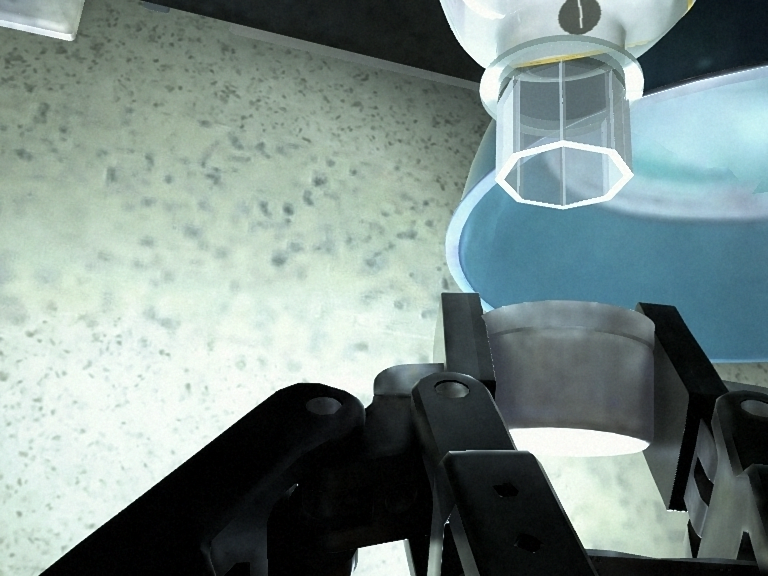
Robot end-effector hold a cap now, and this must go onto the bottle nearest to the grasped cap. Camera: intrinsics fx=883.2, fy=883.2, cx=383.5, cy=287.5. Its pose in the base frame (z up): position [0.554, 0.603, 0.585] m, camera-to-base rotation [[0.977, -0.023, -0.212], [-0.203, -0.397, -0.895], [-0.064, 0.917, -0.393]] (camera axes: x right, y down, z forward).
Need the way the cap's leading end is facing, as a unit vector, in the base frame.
[0.03, 0.12, -0.99]
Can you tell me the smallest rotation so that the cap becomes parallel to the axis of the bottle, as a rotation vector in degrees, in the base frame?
[-7, 2, 0]
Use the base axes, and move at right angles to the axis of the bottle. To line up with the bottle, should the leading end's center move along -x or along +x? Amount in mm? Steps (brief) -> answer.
Move right ≈ 0.4 mm, along [1.00, -0.01, 0.00]
Move farther from the camera ≈ 2.2 mm, along [-0.01, -1.00, 0.00]
x: 0.4 × 1.0 + 2.2 × -0.01 = 0.4 mm
=> +x, 0.4 mm
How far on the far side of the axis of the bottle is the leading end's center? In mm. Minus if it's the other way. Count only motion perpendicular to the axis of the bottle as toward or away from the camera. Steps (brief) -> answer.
Leading end at [563, 323], bottle at [563, 178]
Gap along the axis ≈ 31.7 mm
Pushed straight on, it lands at [561, 172]
Its miss has a component of 5.6 px closer to the camera
Scale that way ≈ 2.59 px/mm
Offset = 5.6 / 2.59 = 2.2 mm
=> -2.2
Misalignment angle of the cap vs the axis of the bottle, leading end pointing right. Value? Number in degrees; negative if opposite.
2
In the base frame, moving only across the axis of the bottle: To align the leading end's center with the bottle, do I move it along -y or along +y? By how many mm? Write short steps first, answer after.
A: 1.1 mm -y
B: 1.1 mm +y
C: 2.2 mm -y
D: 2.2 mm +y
Move right ≈ 0.4 mm, along [1.00, -0.01, 0.00]
Move farther from the camera ≈ 2.2 mm, along [-0.01, -1.00, 0.00]
y: 0.4 × -0.01 + 2.2 × -1.0 = -2.2 mm
=> C
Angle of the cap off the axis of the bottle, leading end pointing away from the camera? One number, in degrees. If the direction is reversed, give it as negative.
-7
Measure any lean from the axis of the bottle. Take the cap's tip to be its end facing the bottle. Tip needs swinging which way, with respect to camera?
Away from the camera.
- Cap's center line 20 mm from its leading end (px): [562, 433]
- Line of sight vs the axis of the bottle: 60°
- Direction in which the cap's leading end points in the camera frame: [0.07, -0.96, 0.28]
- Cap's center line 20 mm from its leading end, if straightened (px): [565, 430]
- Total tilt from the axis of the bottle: 7°
